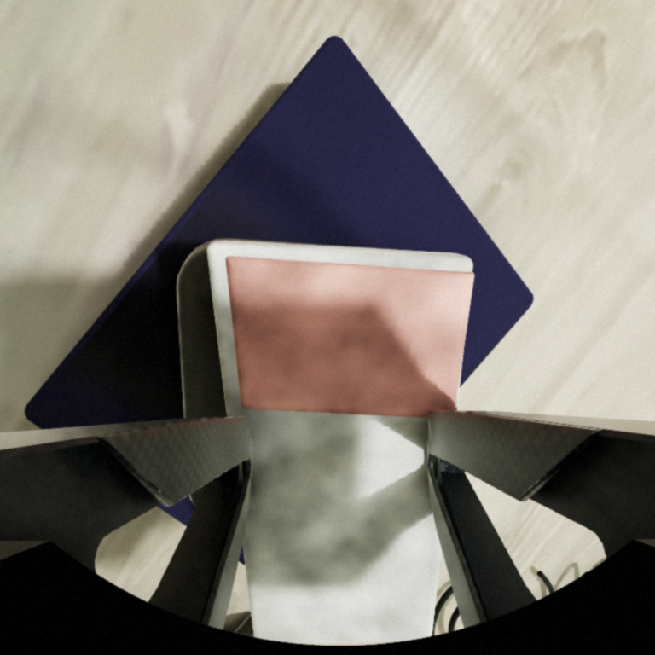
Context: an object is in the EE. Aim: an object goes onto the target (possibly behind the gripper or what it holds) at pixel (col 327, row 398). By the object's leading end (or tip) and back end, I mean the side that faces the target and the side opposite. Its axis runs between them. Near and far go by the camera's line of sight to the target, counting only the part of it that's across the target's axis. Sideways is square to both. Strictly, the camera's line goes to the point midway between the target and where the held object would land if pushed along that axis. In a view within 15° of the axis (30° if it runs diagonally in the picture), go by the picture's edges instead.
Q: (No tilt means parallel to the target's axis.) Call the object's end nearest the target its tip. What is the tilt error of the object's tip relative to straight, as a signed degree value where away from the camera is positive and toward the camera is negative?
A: +7°
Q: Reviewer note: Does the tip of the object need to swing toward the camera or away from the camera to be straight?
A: The tip needs to swing 7° toward the camera.
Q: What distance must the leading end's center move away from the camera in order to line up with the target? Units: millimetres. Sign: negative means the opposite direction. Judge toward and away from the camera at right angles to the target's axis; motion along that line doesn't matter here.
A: 0.3
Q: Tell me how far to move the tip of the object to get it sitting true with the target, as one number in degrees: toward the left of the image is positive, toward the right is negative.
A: 12°
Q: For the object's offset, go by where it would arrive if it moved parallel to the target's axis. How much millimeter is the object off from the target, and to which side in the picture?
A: 0.8 mm to the left
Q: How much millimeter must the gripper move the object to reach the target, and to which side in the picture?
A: 0.8 mm to the right
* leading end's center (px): (346, 448)
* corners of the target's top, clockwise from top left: (181, 250), (469, 261), (430, 502), (192, 528)
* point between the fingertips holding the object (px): (341, 447)
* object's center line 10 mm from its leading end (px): (348, 474)
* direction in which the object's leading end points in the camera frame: [0.02, -0.26, 0.97]
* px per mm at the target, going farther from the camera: 2.9
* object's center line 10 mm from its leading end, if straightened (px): (358, 475)
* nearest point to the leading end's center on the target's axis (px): (350, 448)
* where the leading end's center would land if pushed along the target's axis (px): (324, 398)
